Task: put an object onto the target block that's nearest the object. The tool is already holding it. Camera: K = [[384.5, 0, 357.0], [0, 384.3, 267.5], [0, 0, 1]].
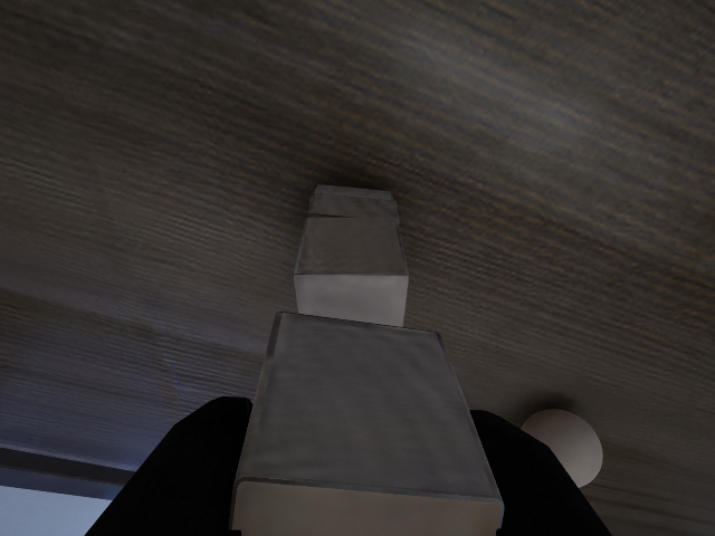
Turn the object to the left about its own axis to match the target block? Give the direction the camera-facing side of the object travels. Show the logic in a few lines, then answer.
Across its leading end, its midline runs from (273, 374) to (426, 389)
Matched to the target block, that would run from (273, 381) to (427, 382)
So it's rolled about 7° to the right
Answer: Yes
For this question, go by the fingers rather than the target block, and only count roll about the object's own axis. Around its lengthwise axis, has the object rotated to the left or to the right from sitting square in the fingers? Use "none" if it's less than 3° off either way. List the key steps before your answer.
Across its leading end, its midline runs from (273, 374) to (426, 389)
Square in the fingers, that would run from (273, 378) to (427, 385)
So it's rolled about 4° to the right
Answer: Right
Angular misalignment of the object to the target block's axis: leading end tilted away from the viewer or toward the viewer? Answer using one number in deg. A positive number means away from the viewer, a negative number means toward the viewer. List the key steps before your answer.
If it were straight, the object would be seen about 53° from end-on
It's seen about 43° from end-on
Its rear end leans 53 - 43 = 10° toward the viewer, so its leading end points away from the viewer
Answer: 10
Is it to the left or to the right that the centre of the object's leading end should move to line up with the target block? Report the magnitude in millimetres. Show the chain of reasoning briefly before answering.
Leading end at (350, 381), target block at (351, 315)
Gap along the axis ≈ 31.4 mm
Pushed straight on, it lands at (354, 282)
Its miss has a component of 1.8 px to the right
Scale that way ≈ 3.68 px/mm
Offset = 1.8 / 3.68 = 0.5 mm
Answer: Left, 0.5 mm
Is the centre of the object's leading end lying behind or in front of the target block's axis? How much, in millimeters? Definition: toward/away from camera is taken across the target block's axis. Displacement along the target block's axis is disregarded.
In front, 11.9 mm
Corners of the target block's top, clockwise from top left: (291, 273), (410, 275), (402, 350), (301, 348)
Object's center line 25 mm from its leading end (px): (346, 509)
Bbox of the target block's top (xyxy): [291, 273, 410, 350]
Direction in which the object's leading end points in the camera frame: [0.01, -0.44, 0.90]
